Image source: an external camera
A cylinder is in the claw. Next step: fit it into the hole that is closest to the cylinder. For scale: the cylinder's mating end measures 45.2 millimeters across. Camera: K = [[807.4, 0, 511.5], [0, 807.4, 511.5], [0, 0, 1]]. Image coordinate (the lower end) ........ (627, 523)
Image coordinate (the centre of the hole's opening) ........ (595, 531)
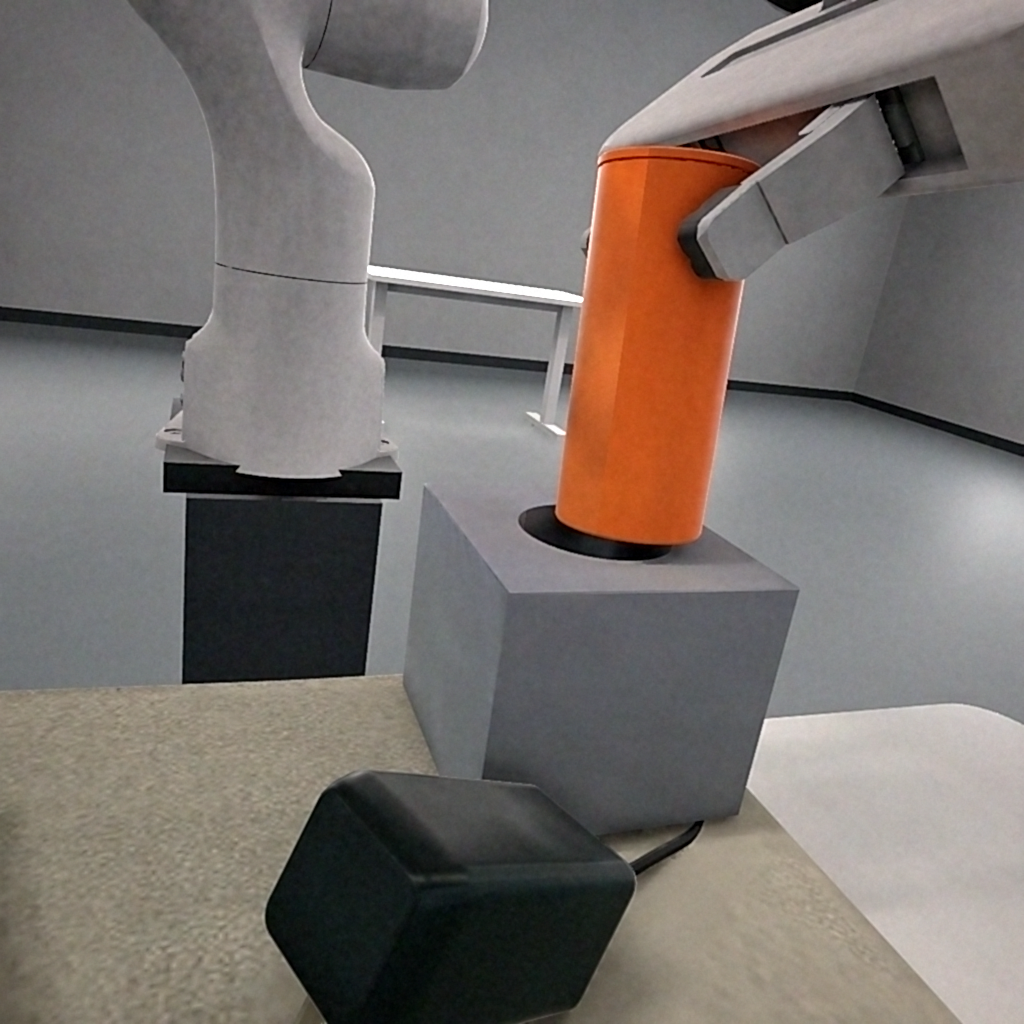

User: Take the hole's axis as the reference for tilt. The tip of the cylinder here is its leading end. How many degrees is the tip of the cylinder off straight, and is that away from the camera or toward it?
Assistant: 4°, toward the camera
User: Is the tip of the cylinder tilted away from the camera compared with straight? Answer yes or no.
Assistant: no
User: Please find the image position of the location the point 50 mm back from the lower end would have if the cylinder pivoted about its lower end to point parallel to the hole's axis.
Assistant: (659, 364)
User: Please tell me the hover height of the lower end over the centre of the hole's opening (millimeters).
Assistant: 5 mm
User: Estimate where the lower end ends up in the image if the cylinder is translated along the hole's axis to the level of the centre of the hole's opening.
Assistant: (624, 537)
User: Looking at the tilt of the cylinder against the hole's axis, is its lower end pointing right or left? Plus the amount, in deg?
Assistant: Right, 3 degrees
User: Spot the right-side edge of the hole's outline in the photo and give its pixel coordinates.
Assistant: (673, 546)
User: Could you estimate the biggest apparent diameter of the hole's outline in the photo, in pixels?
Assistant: 158 px
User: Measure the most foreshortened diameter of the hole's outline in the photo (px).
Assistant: 50 px
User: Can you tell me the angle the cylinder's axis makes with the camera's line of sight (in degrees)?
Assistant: 77 degrees
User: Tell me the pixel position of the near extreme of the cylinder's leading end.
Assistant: (624, 541)
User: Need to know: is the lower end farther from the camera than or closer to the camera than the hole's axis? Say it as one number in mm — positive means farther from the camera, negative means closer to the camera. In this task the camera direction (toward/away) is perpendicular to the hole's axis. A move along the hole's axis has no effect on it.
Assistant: 0
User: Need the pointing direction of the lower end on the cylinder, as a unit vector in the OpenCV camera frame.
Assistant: [-0.11, 0.97, 0.23]
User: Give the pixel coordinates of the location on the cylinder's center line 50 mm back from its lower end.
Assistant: (651, 362)
